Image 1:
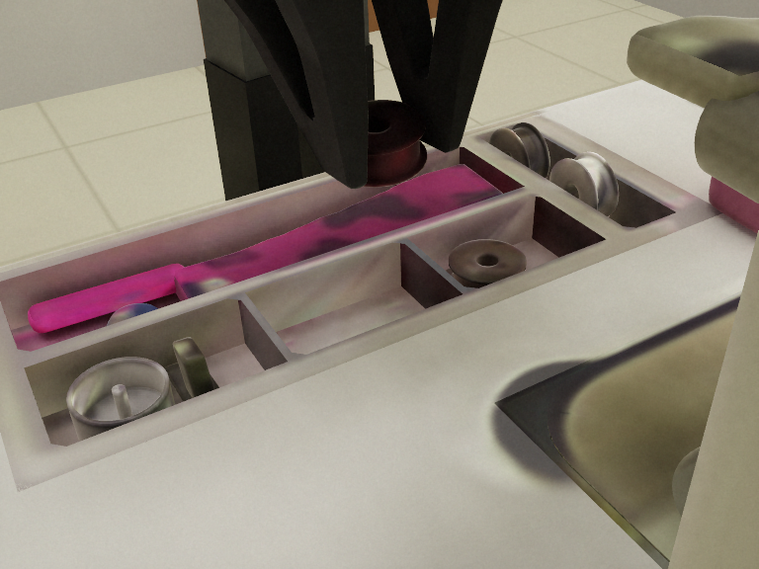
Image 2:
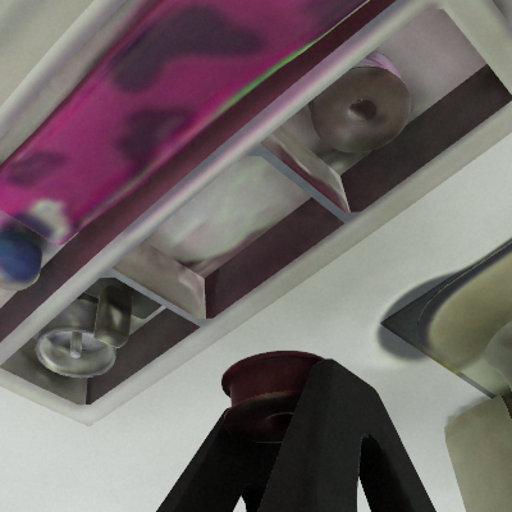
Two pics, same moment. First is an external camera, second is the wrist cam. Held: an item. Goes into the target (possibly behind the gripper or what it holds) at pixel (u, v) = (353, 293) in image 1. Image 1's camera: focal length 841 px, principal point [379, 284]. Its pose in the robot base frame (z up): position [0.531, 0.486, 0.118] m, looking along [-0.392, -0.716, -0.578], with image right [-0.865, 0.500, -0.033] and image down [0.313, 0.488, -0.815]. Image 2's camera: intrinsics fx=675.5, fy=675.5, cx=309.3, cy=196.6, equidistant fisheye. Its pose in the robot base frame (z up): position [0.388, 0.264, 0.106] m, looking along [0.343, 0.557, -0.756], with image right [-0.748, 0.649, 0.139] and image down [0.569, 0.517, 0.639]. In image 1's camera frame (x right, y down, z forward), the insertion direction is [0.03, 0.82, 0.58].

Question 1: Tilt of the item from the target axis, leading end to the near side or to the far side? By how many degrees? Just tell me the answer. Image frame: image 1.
far side, 6.5°
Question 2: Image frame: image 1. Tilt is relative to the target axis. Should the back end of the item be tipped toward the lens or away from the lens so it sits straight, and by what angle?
Away from the lens, 6.5°
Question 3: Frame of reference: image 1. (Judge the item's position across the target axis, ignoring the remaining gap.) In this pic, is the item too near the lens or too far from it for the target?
Too near
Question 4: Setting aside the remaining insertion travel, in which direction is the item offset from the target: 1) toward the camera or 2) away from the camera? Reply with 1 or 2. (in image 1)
1
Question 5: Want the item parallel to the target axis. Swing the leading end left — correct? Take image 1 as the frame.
yes
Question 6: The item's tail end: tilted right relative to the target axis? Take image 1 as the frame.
no
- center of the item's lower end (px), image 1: [379, 159]
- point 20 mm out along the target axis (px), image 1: [348, 222]
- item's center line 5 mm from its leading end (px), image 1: [377, 139]
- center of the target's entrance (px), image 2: [225, 246]
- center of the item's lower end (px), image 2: [278, 378]
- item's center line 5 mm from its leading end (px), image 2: [280, 403]
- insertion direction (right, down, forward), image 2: [-0.14, -0.64, 0.76]
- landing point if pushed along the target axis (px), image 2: [260, 242]
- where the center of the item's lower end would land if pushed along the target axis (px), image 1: [384, 295]
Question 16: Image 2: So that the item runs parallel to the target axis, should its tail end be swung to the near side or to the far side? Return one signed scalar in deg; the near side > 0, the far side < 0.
+7.0
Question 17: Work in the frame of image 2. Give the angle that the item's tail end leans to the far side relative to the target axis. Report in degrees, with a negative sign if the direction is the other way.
+7.0
